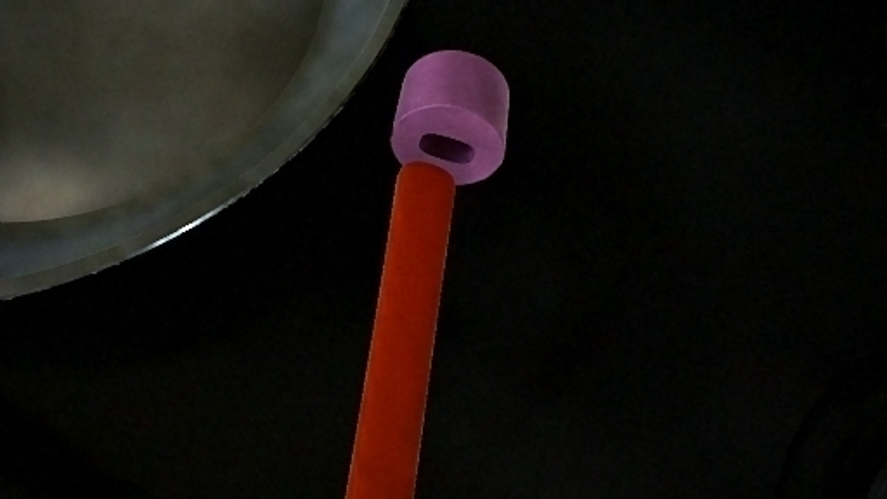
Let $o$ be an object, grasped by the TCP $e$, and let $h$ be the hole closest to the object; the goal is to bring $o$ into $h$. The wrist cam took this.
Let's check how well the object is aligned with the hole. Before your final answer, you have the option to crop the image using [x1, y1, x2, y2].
[320, 0, 620, 300]
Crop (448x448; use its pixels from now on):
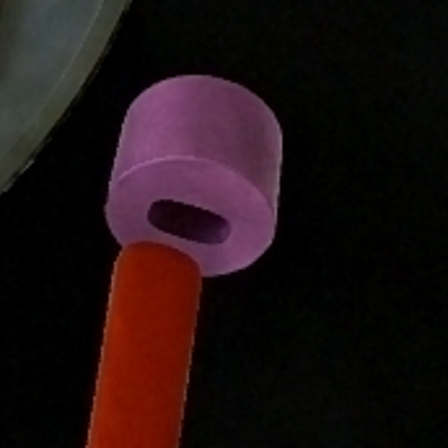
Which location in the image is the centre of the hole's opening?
[189, 222]
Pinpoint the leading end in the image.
[161, 250]
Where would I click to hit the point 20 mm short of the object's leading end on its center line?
[148, 337]
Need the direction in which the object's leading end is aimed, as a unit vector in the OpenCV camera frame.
[0.10, -0.85, 0.52]
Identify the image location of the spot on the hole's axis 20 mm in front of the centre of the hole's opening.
[177, 299]
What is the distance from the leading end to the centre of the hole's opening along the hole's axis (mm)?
14 mm
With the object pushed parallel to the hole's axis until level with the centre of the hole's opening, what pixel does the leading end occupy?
[171, 195]
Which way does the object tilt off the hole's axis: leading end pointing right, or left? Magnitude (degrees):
left, 1.0°
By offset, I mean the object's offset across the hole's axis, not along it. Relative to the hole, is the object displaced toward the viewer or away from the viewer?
Toward the viewer
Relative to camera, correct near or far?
Far
